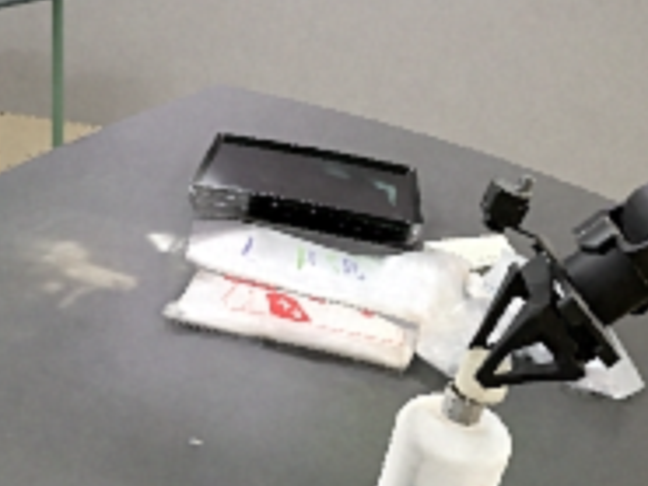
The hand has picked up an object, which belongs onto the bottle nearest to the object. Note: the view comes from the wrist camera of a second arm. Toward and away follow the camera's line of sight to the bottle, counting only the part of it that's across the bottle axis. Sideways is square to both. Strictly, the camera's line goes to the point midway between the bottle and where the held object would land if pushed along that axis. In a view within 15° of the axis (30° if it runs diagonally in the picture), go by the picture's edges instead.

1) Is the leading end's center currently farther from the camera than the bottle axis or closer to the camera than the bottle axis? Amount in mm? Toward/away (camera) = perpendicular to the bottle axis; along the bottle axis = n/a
Hard to tell from this view: probably between 5.0 mm closer and 19.0 mm farther. A closer look or another angle would help.
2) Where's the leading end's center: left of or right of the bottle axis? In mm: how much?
Hard to tell from this view: somewhere between 5.0 mm right and 17.0 mm right. A closer look or another angle would help.
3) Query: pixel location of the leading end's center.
(479, 388)
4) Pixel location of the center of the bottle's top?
(467, 391)
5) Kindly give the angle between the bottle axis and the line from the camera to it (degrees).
61
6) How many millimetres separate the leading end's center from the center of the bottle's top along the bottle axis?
Can't tell exactly from this far: probably 0 to 40 mm. A closer look would settle it.
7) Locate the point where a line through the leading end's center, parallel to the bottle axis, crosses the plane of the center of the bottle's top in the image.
(478, 393)
